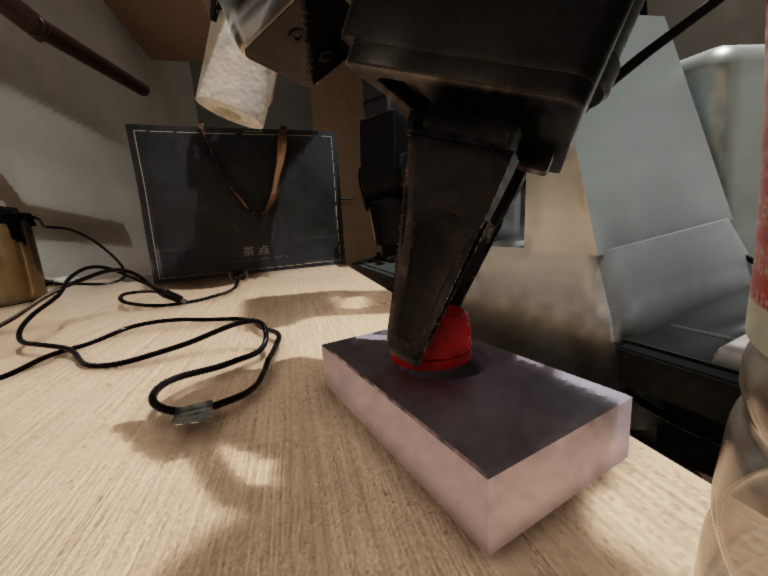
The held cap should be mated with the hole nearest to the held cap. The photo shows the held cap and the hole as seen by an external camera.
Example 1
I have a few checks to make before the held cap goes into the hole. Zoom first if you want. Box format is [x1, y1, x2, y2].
[290, 270, 520, 500]
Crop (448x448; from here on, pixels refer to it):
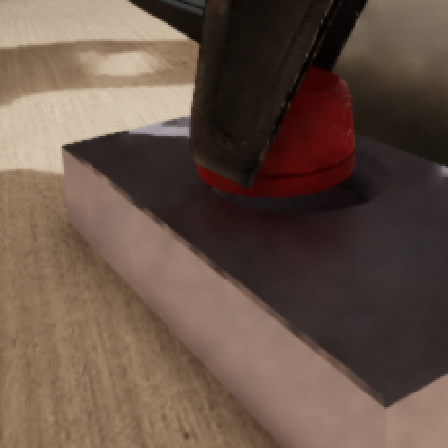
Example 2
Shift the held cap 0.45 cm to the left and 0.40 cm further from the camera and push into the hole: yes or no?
No. That move goes the wrong way. Shift the held cap 0.45 cm to the right and 0.40 cm further from the camera. Then slide it straight in.
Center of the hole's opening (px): (296, 172)
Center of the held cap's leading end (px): (273, 164)
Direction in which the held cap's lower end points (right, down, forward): [0.07, 0.98, 0.19]
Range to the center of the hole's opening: 14.2 cm
